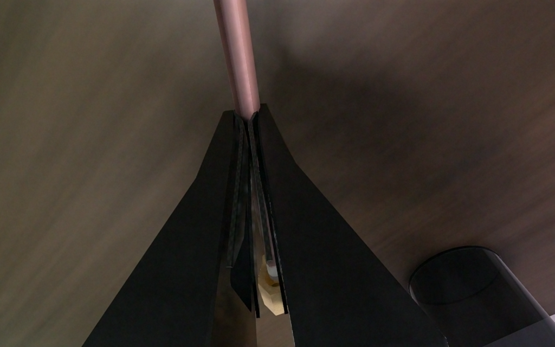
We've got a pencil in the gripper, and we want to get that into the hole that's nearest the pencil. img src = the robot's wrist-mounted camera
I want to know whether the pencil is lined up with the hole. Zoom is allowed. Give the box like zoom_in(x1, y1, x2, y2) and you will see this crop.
zoom_in(230, 230, 330, 330)
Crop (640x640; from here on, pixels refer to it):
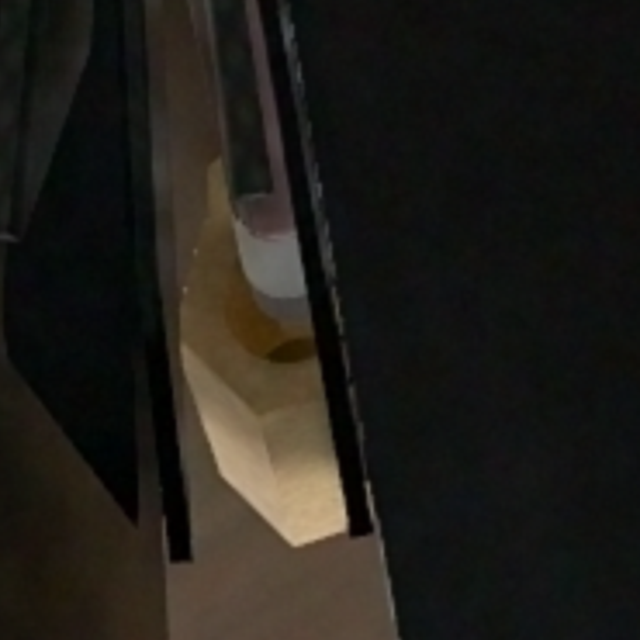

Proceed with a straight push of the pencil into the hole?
Not yet. Tilt the pencil's rear end 9° closer to the camera, pivoting on its leading end. Then slide it straight in.

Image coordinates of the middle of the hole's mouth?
(287, 297)

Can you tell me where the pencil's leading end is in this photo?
(294, 289)

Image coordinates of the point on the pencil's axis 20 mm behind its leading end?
(273, 164)

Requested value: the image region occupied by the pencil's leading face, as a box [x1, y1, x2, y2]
[253, 251, 335, 328]

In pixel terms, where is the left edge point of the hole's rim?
(222, 311)

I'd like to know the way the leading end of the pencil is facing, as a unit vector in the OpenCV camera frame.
[0.08, 0.69, 0.72]

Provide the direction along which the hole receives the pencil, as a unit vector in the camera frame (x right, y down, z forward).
[0.06, 0.58, 0.82]

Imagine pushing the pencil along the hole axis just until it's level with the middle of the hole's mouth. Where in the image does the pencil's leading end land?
(296, 298)

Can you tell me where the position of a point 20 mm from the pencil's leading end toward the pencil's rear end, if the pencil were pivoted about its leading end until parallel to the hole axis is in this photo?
(277, 202)

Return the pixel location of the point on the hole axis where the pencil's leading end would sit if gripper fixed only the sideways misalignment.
(285, 287)

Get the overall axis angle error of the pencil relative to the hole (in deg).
9
